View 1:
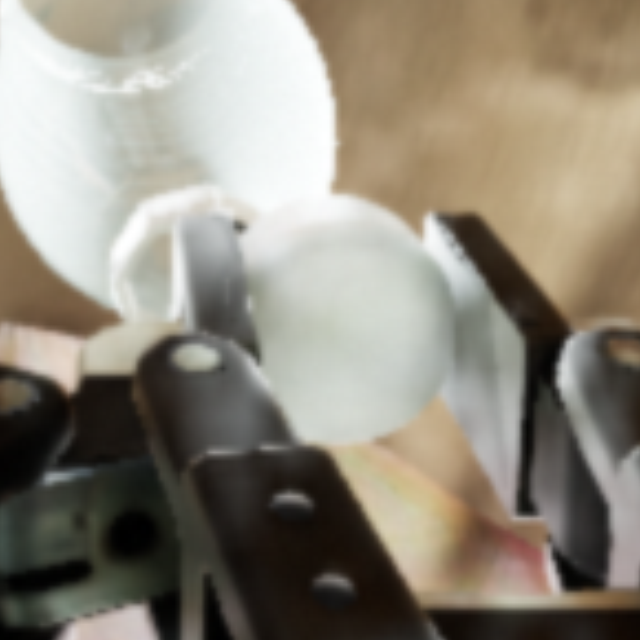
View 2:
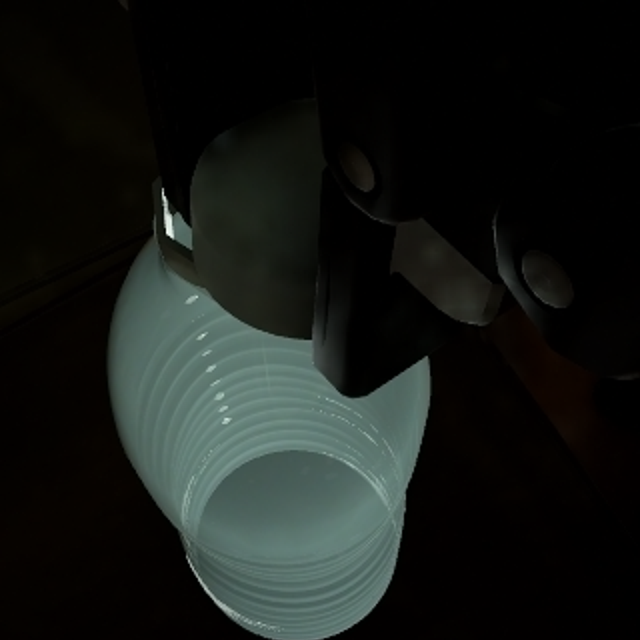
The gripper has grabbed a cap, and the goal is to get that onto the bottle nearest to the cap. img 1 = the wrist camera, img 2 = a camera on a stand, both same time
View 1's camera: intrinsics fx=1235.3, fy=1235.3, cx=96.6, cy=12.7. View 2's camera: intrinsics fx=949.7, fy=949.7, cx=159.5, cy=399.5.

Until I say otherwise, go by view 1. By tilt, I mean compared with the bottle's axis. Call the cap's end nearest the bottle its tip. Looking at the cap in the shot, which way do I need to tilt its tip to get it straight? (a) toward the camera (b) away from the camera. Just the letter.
a
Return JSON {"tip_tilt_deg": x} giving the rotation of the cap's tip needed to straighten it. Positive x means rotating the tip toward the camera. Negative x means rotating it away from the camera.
{"tip_tilt_deg": 9}
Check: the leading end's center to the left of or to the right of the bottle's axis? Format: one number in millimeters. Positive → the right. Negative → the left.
15.2
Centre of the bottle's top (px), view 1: (203, 291)
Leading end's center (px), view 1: (325, 301)
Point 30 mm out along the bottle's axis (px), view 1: (235, 428)
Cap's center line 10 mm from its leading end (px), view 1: (340, 331)
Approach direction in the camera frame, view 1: [-0.04, -0.30, 0.95]
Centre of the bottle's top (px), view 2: (234, 197)
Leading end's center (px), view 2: (307, 245)
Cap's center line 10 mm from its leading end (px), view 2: (313, 191)
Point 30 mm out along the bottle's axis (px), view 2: (205, 36)
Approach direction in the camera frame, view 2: [0.18, 0.40, 0.90]
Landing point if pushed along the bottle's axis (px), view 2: (309, 266)
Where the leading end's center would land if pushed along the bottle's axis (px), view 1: (317, 281)
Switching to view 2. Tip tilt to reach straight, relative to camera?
6° away from the camera.
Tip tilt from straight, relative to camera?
6° toward the camera.
